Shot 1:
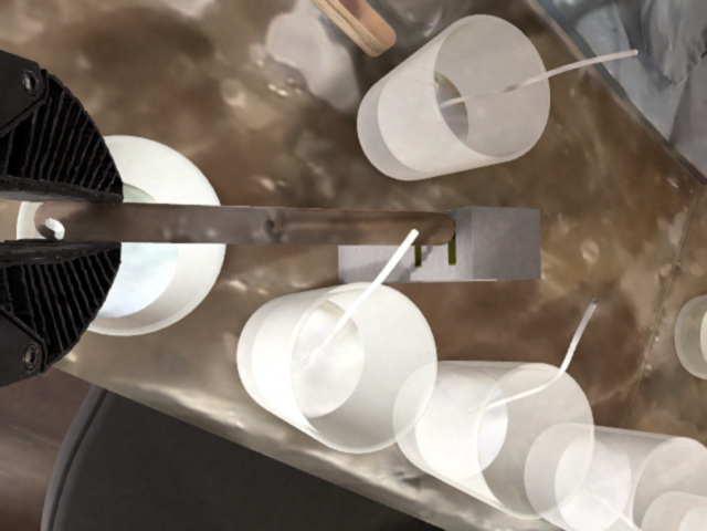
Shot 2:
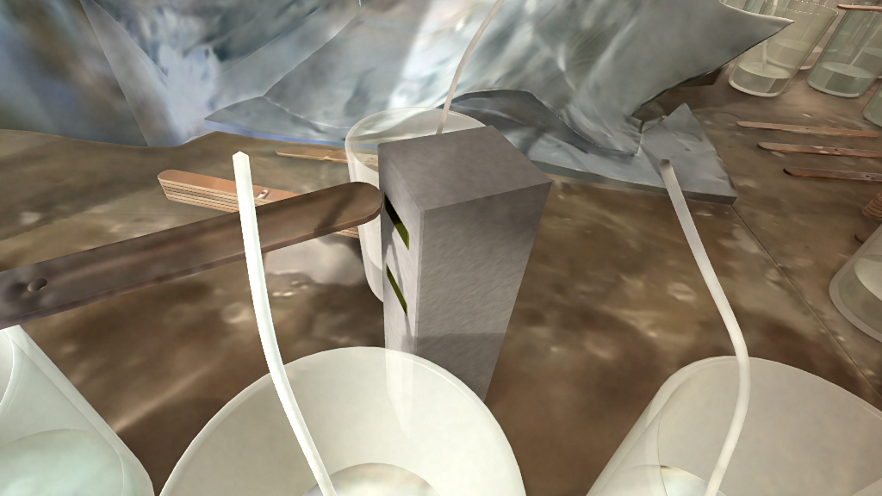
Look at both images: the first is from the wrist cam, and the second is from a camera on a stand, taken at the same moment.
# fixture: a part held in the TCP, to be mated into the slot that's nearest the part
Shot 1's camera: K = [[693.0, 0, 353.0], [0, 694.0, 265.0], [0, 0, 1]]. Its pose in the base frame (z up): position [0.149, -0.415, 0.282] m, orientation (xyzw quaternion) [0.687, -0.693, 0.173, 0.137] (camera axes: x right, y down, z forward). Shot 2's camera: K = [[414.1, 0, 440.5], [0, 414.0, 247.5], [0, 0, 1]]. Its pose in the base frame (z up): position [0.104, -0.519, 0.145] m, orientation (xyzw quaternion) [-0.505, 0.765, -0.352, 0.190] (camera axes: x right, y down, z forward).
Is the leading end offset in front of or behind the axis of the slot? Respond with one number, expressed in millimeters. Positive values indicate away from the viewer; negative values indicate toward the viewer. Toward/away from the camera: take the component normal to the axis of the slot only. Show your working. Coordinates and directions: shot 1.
Shot 1: leading end at (453, 228), slot at (451, 242)
Shot 2: leading end at (382, 195), slot at (395, 220)
Let g be the gap along the axis, d the offset away from shot 1's camera, and s the offset downward in shot 1
s ≈ -4.6 mm
In shot 1 it looks -0.6 mm out along the axis: 0.84 g + 0.55 d + 0.01 s = -0.6
In shot 2 it looks -5.5 mm across the axis (down is positive): 0.68 d + 0.73 s = -5.5
Solving: g = 1.4 mm, d = -3.2 mm
Answer: -3.2
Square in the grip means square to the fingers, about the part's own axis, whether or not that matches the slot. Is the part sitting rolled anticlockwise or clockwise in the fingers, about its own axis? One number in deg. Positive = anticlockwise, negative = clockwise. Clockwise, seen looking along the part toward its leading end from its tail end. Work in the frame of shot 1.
-1
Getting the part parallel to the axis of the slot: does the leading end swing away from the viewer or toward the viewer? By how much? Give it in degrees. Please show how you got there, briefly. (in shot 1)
If it were straight, the part would be seen about 56° from end-on
It's seen about 61° from end-on
Its tail end leans 61 - 56 = 5° away from the viewer, so its leading end points toward the viewer
Answer: 5 degrees away
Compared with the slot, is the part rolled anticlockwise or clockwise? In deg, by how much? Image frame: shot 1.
7 degrees clockwise
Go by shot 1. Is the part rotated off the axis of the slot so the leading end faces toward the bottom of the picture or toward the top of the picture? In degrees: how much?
0 degrees
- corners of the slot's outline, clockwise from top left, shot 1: (447, 223), (455, 222), (455, 262), (448, 263)
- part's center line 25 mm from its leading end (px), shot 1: (382, 227)
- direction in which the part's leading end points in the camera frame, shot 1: [0.93, 0.00, 0.36]
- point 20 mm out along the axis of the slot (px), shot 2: (295, 243)
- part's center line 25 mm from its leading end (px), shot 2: (254, 230)
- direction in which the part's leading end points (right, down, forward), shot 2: [0.91, -0.30, 0.30]
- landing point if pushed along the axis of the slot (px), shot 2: (388, 194)
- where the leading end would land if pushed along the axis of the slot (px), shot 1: (457, 229)
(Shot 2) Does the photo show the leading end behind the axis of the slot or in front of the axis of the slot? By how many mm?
1.0 mm behind
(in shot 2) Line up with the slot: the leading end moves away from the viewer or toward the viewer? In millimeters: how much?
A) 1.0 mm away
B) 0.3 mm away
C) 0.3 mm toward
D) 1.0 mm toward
D
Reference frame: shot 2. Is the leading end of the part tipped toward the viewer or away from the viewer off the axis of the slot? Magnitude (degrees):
3 degrees toward
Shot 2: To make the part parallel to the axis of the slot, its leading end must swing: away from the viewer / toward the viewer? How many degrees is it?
3 degrees away
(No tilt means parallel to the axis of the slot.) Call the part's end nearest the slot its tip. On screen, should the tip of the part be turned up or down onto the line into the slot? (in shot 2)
down
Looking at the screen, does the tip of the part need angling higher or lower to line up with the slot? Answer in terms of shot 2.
Lower
